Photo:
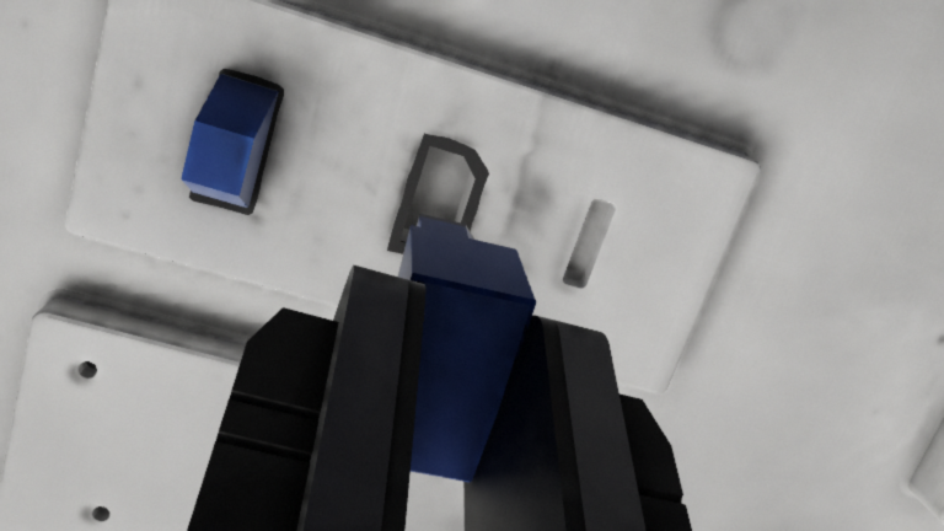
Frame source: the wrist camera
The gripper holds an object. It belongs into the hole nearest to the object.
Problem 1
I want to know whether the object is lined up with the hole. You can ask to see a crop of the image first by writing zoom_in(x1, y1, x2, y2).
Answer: zoom_in(280, 110, 690, 520)
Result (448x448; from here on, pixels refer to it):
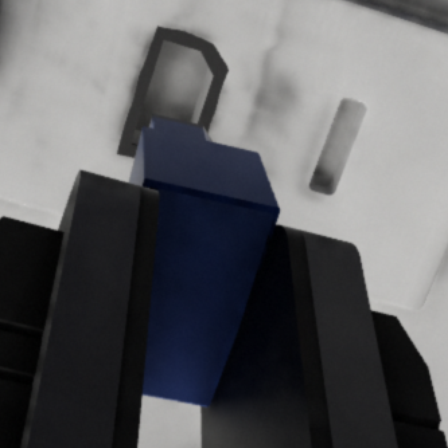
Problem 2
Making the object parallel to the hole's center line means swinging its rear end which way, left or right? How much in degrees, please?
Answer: 0°
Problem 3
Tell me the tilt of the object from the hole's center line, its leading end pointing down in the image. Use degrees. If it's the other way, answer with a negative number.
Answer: -2
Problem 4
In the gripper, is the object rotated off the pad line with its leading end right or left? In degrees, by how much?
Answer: 2° right
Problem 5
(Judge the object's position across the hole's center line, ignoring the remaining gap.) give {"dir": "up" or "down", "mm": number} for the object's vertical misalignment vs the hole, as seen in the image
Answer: {"dir": "up", "mm": 2}
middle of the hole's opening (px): (175, 101)
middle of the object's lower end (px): (172, 193)
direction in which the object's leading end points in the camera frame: [-0.07, -0.35, 0.93]
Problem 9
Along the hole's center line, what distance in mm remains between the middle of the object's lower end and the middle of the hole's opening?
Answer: Unclear from nearly end-on: roughly 36 to 52 mm. A look from the side would help.
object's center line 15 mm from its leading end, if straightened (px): (178, 244)
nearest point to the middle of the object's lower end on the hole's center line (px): (193, 207)
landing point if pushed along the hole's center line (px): (160, 91)
